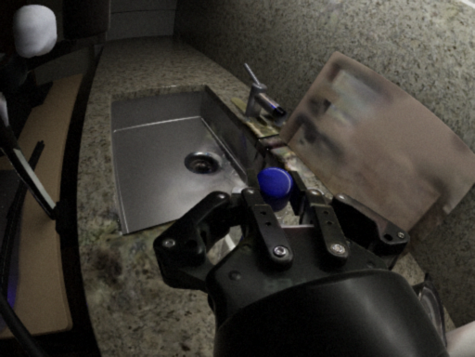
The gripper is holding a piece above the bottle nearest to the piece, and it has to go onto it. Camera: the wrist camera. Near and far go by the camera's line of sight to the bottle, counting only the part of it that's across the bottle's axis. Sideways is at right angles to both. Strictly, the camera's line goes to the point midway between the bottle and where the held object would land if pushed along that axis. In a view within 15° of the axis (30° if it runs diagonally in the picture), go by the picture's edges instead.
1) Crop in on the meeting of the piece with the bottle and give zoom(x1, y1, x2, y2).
zoom(210, 160, 310, 260)
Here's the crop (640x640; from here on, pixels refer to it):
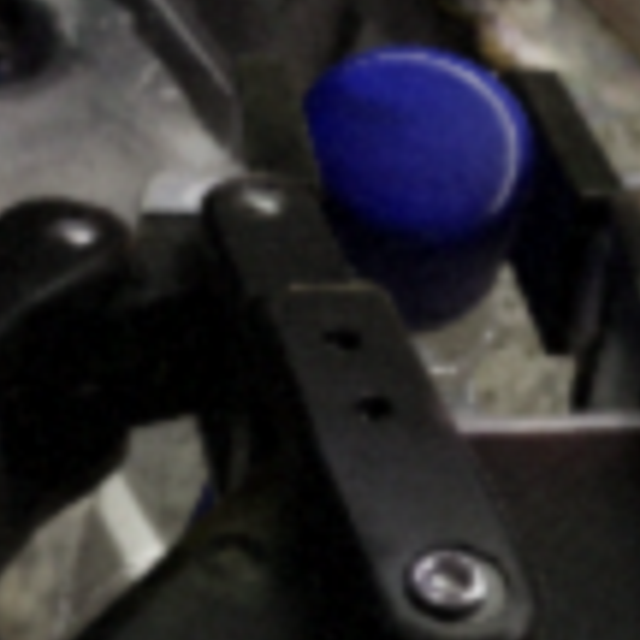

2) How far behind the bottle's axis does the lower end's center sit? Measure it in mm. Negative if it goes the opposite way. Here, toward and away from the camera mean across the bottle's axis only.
1

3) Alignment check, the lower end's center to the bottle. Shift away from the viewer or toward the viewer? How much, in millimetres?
1 mm toward

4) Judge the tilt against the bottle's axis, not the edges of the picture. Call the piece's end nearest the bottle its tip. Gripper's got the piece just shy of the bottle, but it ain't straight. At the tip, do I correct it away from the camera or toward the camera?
Toward

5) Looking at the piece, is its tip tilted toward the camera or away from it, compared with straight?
away

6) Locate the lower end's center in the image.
(391, 234)

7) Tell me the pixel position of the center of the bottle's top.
(413, 298)

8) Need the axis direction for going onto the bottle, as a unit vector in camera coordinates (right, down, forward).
[-0.19, 0.68, 0.71]

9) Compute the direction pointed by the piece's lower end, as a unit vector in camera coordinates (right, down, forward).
[0.00, 0.59, 0.81]

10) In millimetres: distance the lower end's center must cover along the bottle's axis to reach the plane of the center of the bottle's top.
8 mm

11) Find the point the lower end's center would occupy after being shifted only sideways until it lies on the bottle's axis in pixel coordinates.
(433, 261)

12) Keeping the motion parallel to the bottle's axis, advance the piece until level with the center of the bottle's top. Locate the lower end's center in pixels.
(373, 271)

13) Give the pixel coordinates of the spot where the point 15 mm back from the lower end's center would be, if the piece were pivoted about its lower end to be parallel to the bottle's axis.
(428, 159)

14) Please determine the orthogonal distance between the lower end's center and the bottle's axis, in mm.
7
